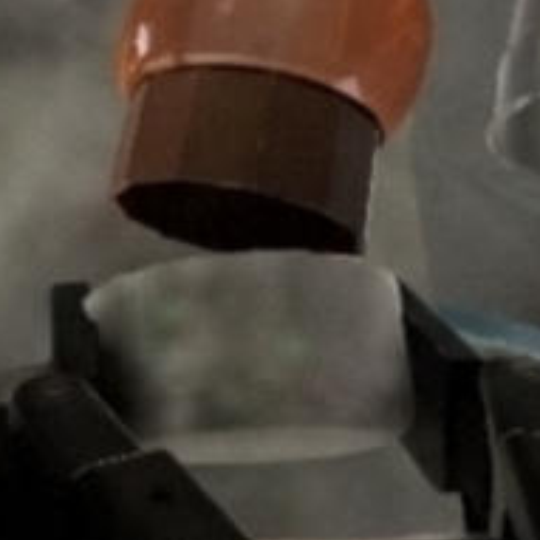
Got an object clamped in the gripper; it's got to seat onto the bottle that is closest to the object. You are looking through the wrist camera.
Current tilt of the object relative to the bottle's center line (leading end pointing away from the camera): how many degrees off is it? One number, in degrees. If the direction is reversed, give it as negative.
6
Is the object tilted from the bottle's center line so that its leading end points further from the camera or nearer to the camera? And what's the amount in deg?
Further, 6 degrees
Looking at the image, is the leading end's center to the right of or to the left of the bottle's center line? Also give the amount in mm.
Right, 2.9 mm
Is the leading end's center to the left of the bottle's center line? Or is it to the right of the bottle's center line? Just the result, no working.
Right
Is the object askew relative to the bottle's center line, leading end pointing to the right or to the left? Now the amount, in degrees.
Left, 16 degrees
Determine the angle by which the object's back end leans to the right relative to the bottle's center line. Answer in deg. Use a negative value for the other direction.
16
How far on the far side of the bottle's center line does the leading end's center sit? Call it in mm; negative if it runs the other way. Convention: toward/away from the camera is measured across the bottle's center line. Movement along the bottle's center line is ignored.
-2.7
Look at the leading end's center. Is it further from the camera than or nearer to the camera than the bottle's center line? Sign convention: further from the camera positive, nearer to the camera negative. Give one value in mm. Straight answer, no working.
-2.7
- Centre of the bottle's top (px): [231, 225]
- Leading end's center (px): [234, 301]
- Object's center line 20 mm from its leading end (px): [250, 420]
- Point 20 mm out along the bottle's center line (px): [212, 332]
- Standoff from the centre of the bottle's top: 14.2 mm
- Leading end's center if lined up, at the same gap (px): [217, 300]
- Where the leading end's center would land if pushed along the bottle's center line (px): [248, 225]
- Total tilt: 17 degrees
